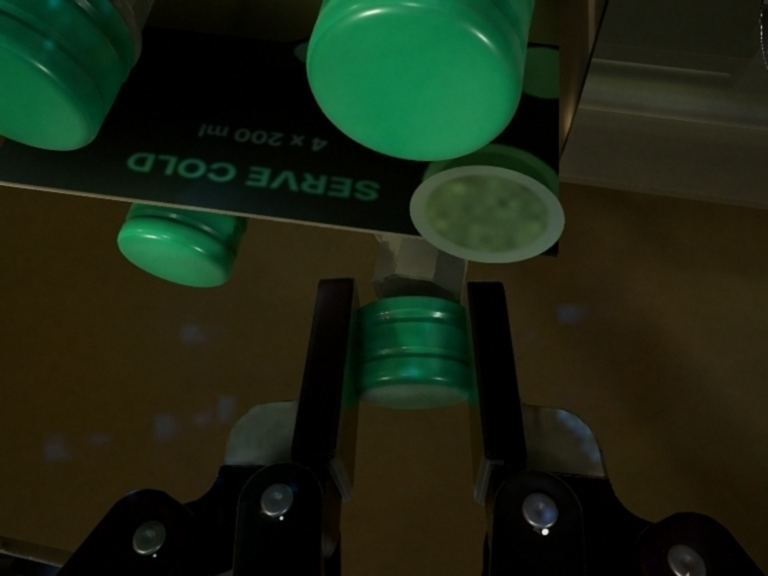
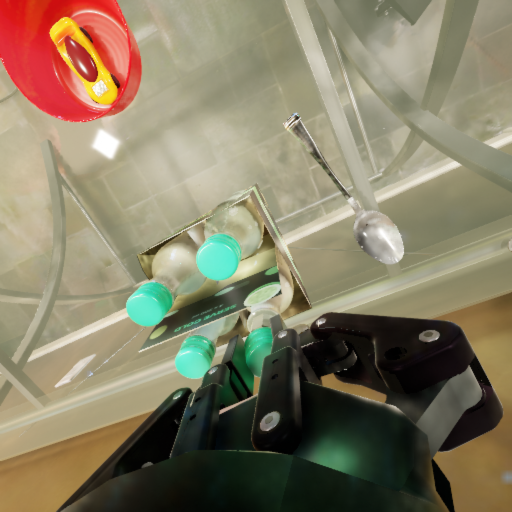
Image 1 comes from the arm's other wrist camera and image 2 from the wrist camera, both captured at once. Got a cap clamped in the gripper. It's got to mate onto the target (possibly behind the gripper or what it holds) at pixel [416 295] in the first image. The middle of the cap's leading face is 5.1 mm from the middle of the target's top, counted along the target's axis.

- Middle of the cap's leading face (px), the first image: (411, 317)
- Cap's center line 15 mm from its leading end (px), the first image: (411, 386)
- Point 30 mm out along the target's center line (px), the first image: (391, 434)
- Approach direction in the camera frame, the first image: [0.19, -0.89, 0.40]
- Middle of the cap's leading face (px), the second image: (264, 344)
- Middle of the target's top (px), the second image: (264, 338)
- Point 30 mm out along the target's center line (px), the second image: (262, 373)
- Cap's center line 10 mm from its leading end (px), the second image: (266, 354)
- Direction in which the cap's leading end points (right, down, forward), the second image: [-0.09, -0.28, 0.96]
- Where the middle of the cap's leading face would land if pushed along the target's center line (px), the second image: (264, 339)
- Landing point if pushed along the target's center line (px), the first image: (415, 296)

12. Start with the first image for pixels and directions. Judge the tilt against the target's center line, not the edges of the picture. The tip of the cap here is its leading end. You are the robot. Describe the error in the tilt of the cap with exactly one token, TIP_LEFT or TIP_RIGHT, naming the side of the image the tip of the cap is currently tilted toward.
TIP_LEFT
